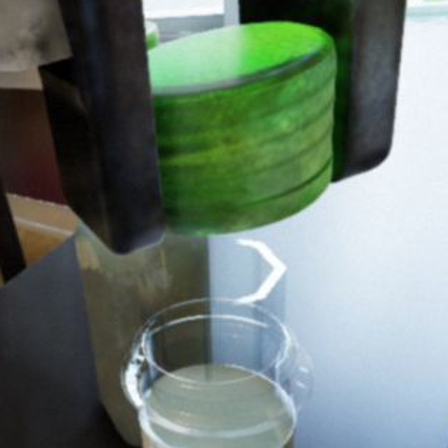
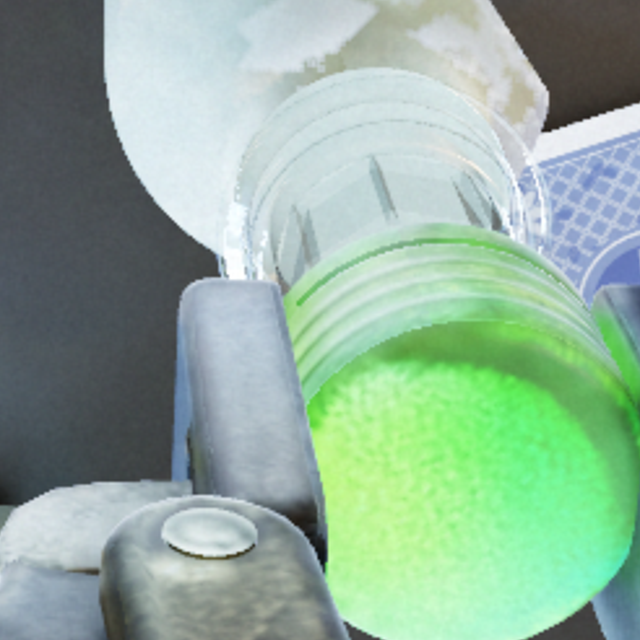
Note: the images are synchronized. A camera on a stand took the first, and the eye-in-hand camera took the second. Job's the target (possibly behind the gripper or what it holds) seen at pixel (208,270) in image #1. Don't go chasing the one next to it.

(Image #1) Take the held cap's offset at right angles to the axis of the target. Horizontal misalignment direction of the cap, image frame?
right
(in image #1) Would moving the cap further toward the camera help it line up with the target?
No
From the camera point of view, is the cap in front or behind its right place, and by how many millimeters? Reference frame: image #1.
In front, 1.1 mm
